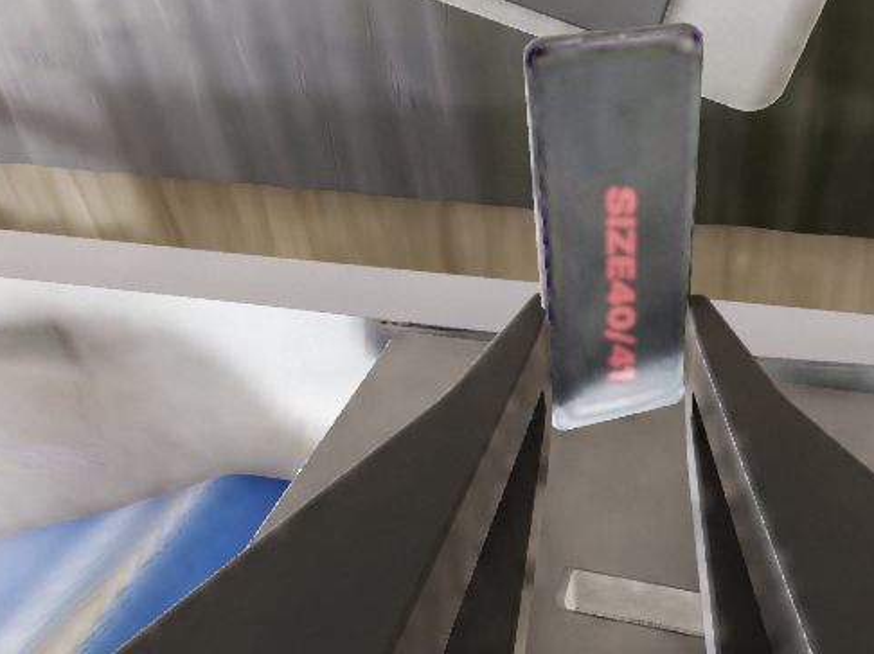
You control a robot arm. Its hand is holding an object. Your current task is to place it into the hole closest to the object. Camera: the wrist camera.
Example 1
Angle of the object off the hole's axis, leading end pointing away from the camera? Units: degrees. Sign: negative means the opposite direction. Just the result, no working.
1.3

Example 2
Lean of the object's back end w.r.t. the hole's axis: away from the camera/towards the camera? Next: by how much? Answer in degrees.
Towards, 1.3 degrees

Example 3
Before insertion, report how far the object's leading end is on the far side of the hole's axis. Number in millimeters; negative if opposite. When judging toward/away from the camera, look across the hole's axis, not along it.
12.0
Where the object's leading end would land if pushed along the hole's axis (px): x=621, y=537
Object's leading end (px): x=619, y=413

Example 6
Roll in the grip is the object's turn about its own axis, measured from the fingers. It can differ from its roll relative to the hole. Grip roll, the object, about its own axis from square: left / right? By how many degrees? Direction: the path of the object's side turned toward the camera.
Right, 17.0 degrees
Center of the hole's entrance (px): x=645, y=603
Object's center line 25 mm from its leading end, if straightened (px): x=617, y=296

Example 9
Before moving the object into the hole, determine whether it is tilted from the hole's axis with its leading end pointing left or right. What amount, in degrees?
Left, 0.3 degrees

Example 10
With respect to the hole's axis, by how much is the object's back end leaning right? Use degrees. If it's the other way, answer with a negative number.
0.3
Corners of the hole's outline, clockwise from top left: x=572, y=569, x=727, y=598, x=724, y=640, x=562, y=608
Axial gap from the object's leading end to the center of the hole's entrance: 33.0 mm

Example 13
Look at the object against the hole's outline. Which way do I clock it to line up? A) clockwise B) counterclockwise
A
